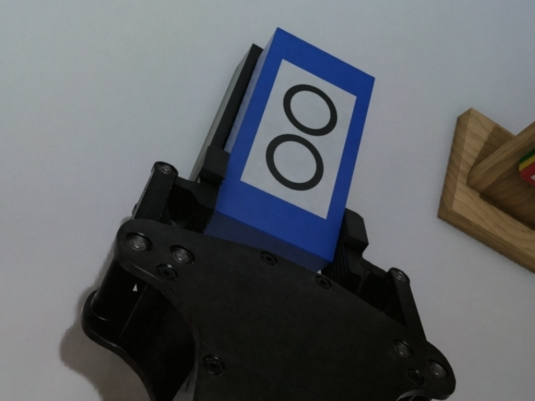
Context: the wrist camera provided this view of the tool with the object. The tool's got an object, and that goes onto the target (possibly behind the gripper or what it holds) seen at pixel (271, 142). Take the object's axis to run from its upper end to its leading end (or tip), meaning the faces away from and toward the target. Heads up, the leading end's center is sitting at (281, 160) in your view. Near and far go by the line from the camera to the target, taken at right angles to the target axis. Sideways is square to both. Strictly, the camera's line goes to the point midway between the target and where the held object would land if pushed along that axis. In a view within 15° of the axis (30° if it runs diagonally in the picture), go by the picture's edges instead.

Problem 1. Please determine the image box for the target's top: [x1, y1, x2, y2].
[185, 40, 339, 257]
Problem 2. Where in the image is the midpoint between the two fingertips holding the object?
(276, 207)
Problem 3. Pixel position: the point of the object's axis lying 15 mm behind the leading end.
(297, 141)
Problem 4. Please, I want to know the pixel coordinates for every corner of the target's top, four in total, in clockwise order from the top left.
(251, 40), (339, 90), (293, 257), (185, 207)
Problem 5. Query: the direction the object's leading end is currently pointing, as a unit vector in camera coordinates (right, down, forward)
[-0.37, 0.40, 0.84]
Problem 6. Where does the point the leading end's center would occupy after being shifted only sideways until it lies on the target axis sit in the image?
(278, 134)
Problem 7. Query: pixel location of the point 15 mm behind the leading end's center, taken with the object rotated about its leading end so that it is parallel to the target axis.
(299, 143)
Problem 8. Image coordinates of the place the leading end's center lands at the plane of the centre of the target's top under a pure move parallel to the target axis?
(273, 168)
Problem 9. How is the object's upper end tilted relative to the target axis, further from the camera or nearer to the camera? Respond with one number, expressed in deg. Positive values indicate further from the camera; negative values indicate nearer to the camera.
0
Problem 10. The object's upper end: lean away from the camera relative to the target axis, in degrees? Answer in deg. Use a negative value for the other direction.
0
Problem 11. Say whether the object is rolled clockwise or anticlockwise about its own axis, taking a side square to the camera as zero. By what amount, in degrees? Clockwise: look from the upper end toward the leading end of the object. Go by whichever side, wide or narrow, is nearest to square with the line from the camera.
anticlockwise, 19 degrees
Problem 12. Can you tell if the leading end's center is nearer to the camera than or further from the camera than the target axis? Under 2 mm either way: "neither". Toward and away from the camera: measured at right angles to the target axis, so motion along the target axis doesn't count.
nearer
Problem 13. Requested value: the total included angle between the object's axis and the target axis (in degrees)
3 degrees
